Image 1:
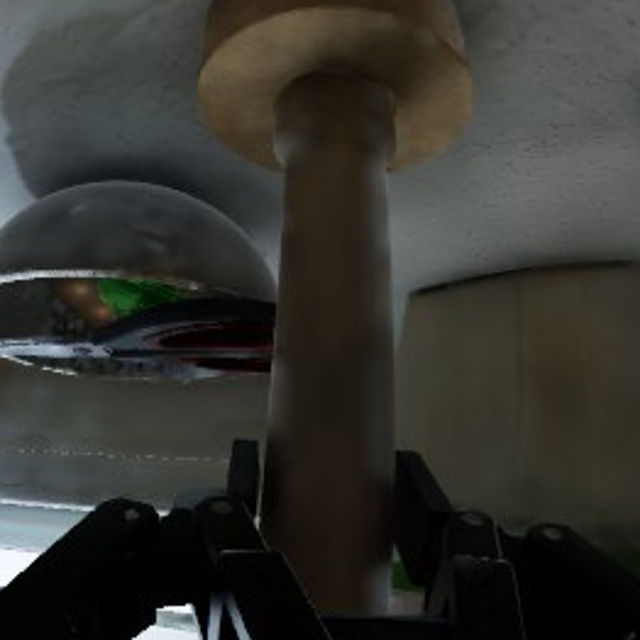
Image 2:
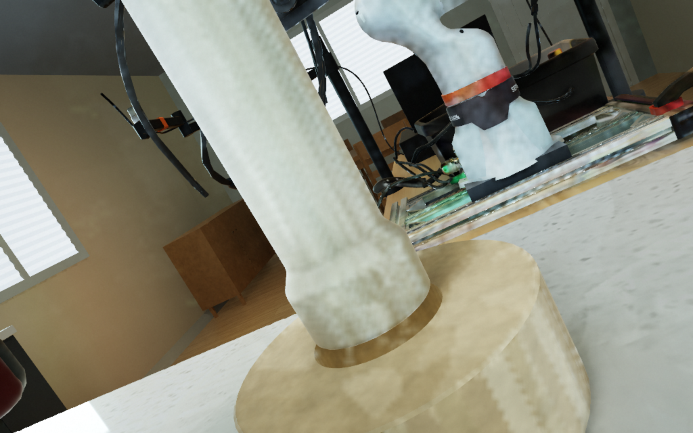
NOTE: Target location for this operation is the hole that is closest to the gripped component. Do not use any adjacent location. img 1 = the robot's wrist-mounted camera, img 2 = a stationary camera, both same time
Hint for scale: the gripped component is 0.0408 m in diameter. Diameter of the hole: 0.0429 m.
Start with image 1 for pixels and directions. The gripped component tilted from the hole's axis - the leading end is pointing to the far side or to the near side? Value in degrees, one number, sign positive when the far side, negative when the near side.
+1

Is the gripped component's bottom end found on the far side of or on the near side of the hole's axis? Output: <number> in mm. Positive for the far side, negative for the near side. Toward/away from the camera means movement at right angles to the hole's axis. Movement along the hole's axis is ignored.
-2.9

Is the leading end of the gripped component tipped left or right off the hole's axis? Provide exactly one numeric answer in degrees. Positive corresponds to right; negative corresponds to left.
+1

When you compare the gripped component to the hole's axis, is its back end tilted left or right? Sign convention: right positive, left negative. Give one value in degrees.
-1
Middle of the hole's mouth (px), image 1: (335, 108)
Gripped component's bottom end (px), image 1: (334, 107)
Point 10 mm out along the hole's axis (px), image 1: (336, 130)
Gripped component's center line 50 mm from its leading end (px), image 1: (335, 231)
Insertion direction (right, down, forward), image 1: [0.05, -0.98, 0.21]
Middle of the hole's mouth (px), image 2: (376, 321)
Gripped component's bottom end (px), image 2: (373, 311)
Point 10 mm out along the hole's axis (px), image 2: (361, 293)
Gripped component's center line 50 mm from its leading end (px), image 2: (292, 168)
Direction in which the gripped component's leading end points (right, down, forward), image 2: [0.48, 0.86, 0.16]
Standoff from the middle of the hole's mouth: 2.0 mm
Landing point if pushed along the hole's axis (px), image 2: (376, 317)
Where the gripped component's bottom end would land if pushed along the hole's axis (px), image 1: (334, 103)
